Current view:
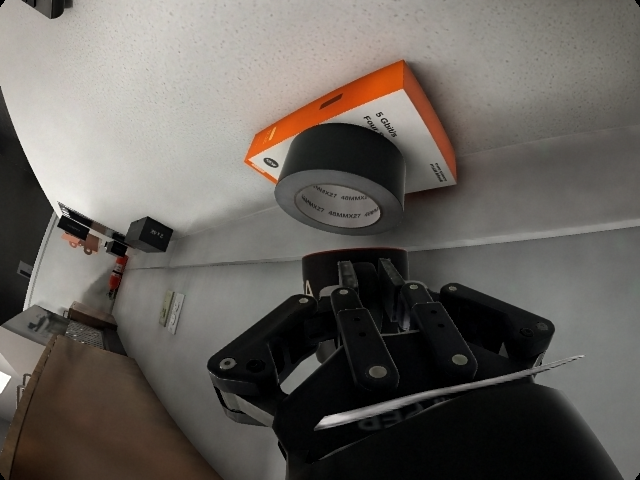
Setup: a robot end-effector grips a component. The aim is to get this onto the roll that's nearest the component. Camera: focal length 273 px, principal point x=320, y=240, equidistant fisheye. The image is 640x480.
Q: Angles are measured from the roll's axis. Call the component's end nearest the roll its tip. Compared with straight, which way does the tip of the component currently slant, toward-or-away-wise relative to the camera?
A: Toward the camera
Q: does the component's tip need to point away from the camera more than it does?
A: yes
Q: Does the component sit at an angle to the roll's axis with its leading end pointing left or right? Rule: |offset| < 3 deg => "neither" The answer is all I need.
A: Left
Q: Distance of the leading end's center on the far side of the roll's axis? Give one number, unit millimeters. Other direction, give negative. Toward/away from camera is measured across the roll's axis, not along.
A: -1.3
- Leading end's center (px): x=354, y=255
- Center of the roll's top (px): x=337, y=209
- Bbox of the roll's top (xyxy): [274, 169, 403, 236]
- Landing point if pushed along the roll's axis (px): x=361, y=212
